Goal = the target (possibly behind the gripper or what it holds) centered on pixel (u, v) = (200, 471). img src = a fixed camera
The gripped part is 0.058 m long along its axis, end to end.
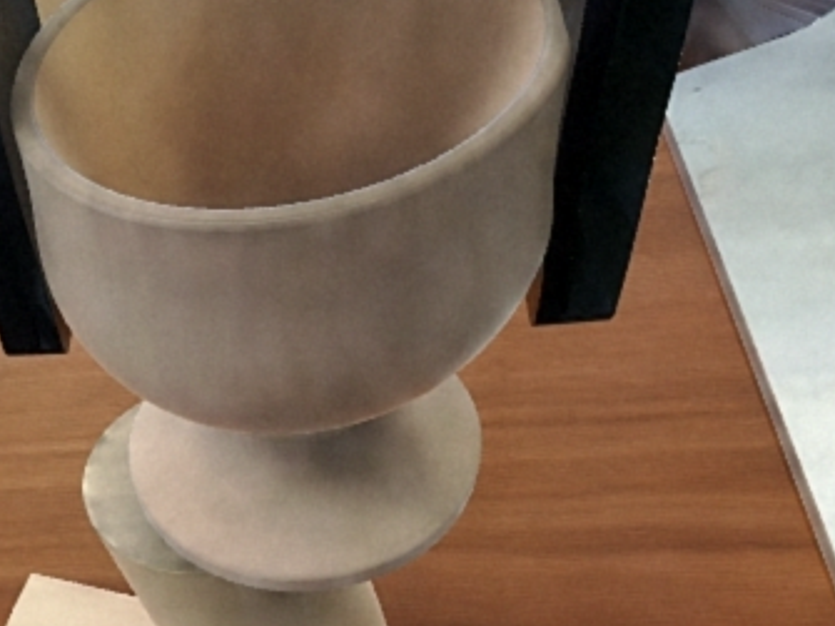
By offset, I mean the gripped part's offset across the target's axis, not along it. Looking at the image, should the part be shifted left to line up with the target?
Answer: Yes
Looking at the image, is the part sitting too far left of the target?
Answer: No
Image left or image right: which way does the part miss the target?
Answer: Image right
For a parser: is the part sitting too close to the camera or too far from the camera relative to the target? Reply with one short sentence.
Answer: It is too close to the camera.
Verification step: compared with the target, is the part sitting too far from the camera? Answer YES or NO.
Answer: NO
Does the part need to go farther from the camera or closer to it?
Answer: Farther from the camera, by 1 mm.
